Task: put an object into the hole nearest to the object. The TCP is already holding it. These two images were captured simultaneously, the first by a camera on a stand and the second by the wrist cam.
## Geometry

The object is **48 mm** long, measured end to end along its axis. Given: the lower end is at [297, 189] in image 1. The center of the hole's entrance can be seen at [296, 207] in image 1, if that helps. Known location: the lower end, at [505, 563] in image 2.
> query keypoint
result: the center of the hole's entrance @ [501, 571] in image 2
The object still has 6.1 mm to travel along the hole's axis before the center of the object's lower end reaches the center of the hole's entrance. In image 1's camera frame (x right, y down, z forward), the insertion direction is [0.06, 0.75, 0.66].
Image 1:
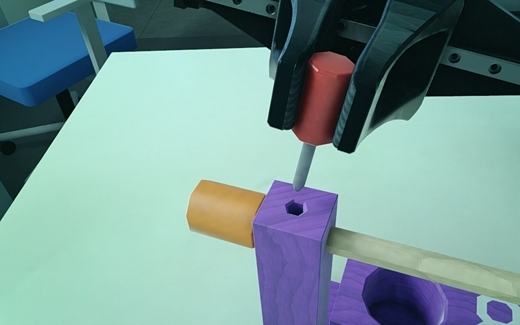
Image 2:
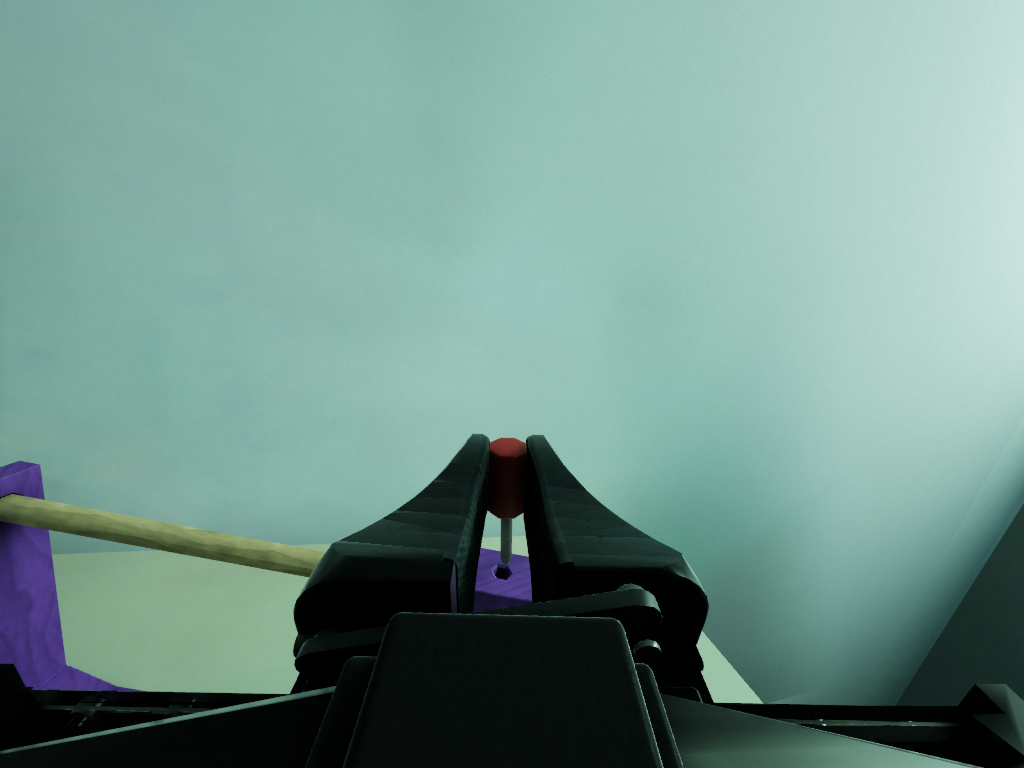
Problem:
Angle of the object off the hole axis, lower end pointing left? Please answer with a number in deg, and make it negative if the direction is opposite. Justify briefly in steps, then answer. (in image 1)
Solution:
Lower end at [297, 189]
30 mm back along its center line: [317, 117]
If it were straight, that would be at [296, 116]
The difference has a component of 20.7 px right
At about 3.45 px/mm, that's 20.7 / 3.45 = 6.0 mm
Its top leans asin(6.0 / 30) = 12° that way, so its lower end points left
So: 12

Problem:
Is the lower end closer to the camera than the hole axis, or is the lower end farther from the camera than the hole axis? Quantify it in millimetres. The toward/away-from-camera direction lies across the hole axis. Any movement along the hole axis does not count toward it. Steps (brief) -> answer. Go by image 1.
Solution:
Image 1: lower end at [297, 189], hole at [296, 207]
Image 2: lower end at [505, 563], hole at [501, 571]
Let g be the gap along the axis, d the offset away from image 1's camera, and s the offset to the right in image 1
s ≈ 0.3 mm
In image 1 it looks 6.0 mm out along the axis: 0.68 g + 0.73 d = 6.0
In image 2 it looks 3.0 mm out along the axis: 0.75 g - 0.59 d - 0.28 s = 3.0
Solving: g = 6.1 mm, d = 2.5 mm
So: 2.5 mm farther

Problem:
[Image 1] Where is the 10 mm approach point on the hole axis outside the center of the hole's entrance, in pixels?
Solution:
[296, 186]

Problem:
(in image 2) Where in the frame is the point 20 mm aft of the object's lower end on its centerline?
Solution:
[506, 517]

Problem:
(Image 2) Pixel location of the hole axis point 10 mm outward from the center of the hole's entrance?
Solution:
[507, 549]

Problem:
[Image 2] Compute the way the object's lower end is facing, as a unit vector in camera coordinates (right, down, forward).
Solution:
[-0.02, 0.95, 0.32]

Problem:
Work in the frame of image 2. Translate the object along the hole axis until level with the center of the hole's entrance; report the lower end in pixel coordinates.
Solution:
[502, 576]

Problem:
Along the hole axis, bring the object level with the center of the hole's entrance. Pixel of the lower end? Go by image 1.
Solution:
[297, 202]

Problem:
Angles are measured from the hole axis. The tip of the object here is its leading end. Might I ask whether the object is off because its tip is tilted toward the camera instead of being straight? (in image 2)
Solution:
No

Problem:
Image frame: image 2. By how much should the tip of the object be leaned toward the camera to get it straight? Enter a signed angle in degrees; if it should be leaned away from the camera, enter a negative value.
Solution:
6°

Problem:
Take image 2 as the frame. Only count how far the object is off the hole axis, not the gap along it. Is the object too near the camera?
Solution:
Yes
